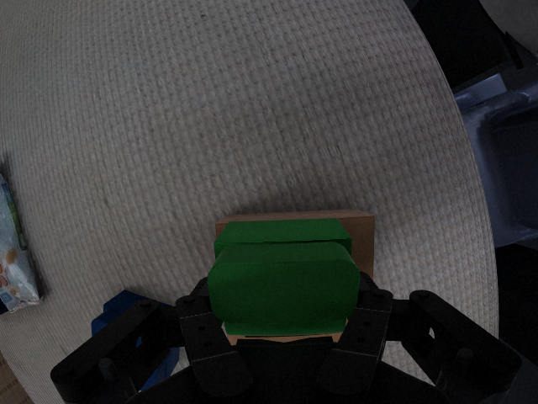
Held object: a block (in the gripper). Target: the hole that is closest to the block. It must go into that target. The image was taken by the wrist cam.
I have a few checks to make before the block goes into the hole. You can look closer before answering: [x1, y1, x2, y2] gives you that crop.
[140, 100, 400, 360]
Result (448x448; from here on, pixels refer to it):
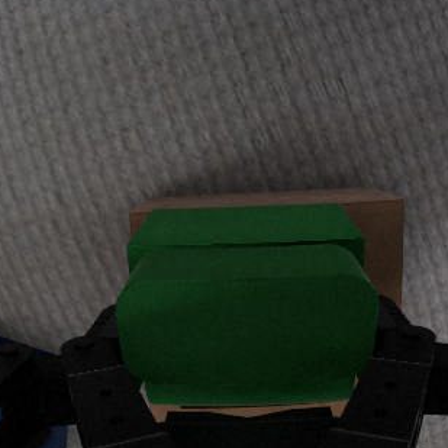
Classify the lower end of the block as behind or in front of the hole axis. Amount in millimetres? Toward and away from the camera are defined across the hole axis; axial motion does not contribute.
in front, 20.0 mm
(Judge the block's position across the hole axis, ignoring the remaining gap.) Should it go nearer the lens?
No
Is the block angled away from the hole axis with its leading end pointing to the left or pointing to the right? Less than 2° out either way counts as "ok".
ok
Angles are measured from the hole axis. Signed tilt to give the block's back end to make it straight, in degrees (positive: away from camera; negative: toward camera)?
-7°
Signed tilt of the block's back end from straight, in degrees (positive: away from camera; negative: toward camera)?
+7°
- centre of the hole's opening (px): (260, 334)
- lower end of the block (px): (248, 292)
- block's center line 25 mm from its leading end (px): (248, 327)
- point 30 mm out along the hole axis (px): (264, 370)
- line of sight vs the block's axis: 25°
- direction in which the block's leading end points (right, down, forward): [0.05, -0.19, 0.98]
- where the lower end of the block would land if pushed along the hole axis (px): (247, 285)
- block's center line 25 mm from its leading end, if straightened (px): (249, 318)
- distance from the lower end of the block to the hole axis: 20.3 mm
